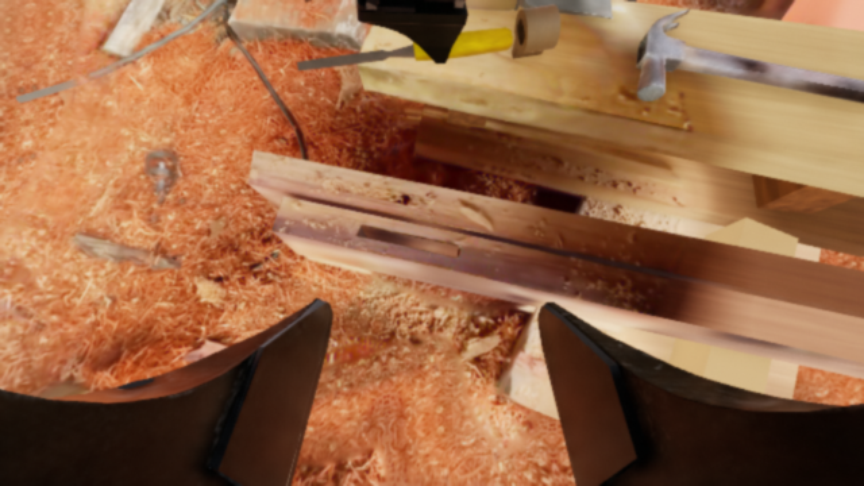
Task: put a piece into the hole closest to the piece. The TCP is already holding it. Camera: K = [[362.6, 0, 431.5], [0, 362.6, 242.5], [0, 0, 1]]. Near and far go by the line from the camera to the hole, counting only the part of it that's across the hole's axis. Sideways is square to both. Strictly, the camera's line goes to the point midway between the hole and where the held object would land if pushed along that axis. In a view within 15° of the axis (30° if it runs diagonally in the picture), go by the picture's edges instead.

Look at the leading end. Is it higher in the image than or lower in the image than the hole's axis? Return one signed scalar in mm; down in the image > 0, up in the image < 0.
4.8

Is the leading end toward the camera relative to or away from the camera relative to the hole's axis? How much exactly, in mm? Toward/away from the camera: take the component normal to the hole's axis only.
Can't tell exactly from this view: somewhere between 6.0 mm toward and 13.0 mm away. I'd look again from closer, or from another side.

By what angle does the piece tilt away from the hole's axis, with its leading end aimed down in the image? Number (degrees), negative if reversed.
1
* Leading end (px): (511, 38)
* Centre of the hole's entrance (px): (520, 32)
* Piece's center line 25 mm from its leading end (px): (489, 41)
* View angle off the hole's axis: 71 deg
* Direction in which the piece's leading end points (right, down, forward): [0.99, -0.15, 0.04]
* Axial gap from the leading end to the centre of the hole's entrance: 9.9 mm
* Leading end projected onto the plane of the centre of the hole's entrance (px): (519, 37)
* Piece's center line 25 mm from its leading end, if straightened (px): (490, 41)
